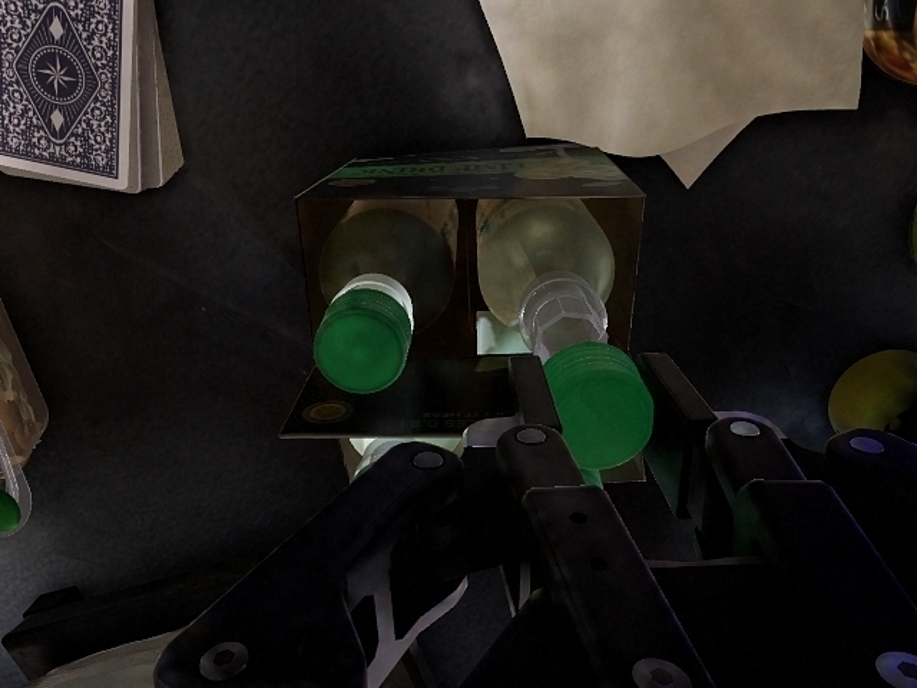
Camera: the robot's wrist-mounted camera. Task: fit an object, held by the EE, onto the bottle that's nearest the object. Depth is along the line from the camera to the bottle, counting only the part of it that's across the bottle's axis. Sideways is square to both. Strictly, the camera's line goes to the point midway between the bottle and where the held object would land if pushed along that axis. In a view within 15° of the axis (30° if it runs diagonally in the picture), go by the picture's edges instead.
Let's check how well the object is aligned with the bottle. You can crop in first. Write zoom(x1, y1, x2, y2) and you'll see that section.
zoom(480, 220, 680, 420)
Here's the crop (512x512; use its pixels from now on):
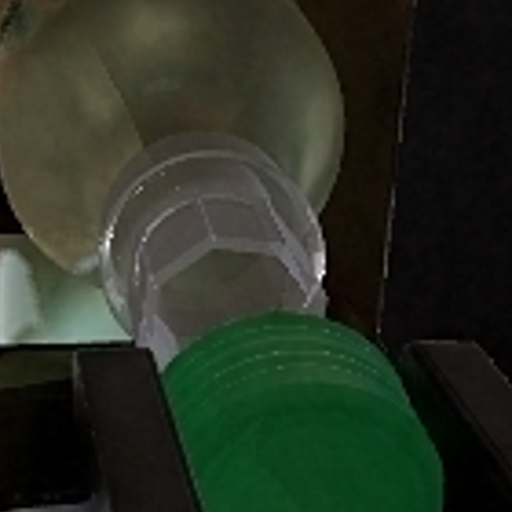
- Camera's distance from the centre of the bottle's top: 19.4 cm
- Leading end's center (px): (269, 429)
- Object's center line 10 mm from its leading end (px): (289, 478)
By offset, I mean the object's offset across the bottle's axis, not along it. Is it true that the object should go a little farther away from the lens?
No
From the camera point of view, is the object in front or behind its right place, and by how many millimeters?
Behind, 2 mm
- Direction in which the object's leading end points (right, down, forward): [-0.01, -0.38, 0.92]
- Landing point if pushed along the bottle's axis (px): (239, 340)
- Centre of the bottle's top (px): (231, 323)
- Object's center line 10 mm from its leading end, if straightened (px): (286, 479)
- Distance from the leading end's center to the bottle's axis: 2 mm
